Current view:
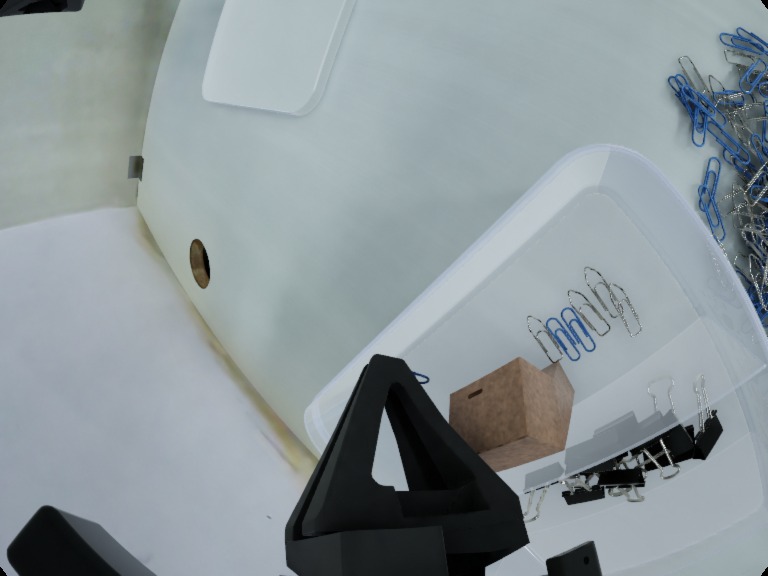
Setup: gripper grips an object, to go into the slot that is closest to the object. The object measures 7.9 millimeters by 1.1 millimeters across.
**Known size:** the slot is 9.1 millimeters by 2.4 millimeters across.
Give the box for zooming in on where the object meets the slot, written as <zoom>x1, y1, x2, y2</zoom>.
<zoom>400, 340, 500, 440</zoom>
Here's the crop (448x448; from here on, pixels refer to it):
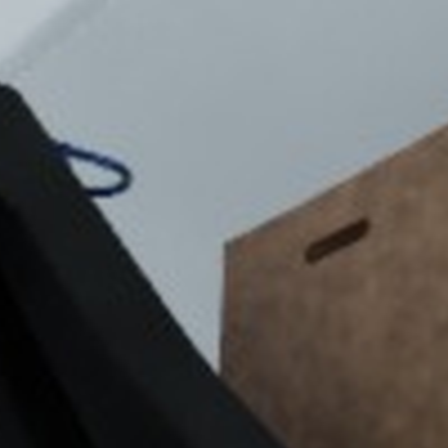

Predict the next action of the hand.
Tilt the object's back end 8° up in the image and 6° towards the camera, pivoting on its leading end. Twist it 3° counterclockwise, as seen from its back end. Move the object 5 mm up in the image and 9 mm towards the camera. Then push it straight in.
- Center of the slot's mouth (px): (337, 241)
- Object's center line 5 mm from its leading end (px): (84, 173)
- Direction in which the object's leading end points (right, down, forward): [0.90, 0.37, 0.21]
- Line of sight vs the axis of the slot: 50°
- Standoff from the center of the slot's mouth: 20 mm
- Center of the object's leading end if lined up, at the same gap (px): (193, 168)
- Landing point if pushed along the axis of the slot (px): (270, 256)
